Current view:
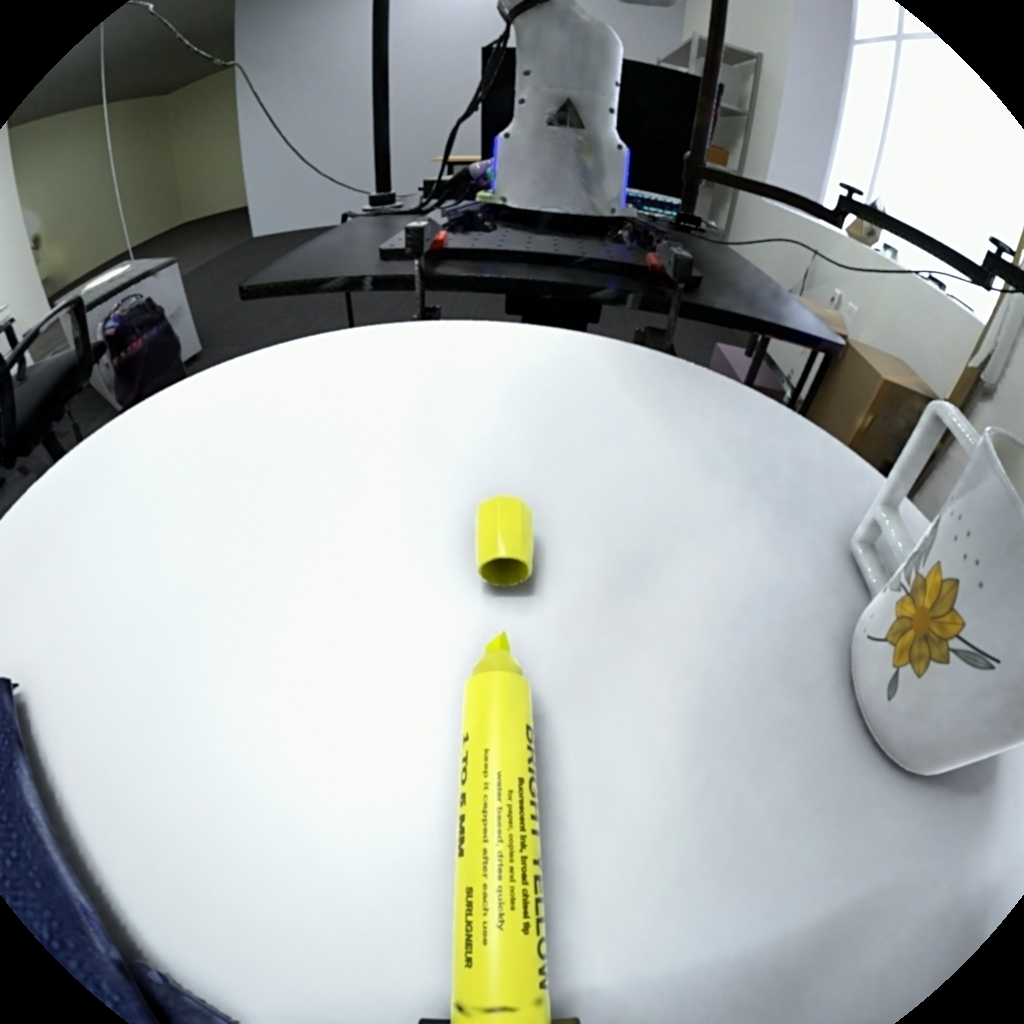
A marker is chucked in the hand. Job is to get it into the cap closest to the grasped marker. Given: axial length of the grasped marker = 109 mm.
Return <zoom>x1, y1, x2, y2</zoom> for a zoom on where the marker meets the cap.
<zoom>350, 510, 670, 830</zoom>
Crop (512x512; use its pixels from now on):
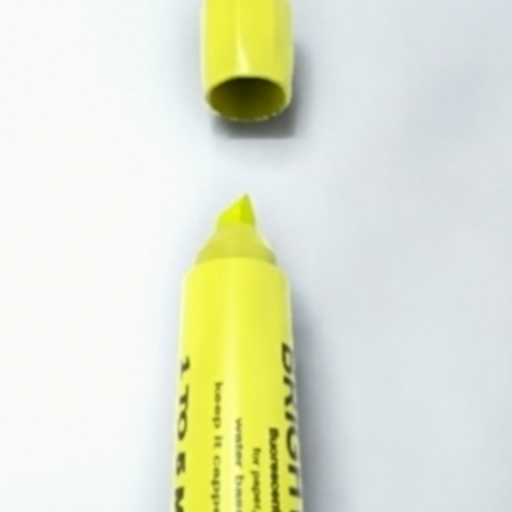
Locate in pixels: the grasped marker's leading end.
(238, 197)
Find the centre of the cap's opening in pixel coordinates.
(247, 98)
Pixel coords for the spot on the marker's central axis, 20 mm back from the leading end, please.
(238, 306)
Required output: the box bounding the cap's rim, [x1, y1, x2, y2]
[208, 76, 286, 119]
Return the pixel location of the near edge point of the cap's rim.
(247, 75)
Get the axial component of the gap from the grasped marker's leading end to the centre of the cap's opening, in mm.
22.9 mm
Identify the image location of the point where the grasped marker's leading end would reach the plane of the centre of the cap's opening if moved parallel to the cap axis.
(237, 85)
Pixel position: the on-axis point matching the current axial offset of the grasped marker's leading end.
(249, 209)
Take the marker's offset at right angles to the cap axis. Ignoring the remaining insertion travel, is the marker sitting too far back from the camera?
No.
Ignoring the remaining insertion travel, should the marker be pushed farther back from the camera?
Yes.
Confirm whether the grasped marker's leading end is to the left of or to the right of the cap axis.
left
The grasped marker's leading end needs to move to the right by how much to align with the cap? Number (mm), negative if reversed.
1.9
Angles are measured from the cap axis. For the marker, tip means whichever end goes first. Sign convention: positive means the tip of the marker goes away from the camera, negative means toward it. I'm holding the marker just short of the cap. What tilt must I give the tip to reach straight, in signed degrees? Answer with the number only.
-9
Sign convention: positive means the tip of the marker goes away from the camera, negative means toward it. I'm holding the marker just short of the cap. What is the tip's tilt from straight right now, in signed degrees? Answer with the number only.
9
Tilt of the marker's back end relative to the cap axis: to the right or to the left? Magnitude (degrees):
left, 1°
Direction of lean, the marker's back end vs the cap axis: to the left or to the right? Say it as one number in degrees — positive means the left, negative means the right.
1
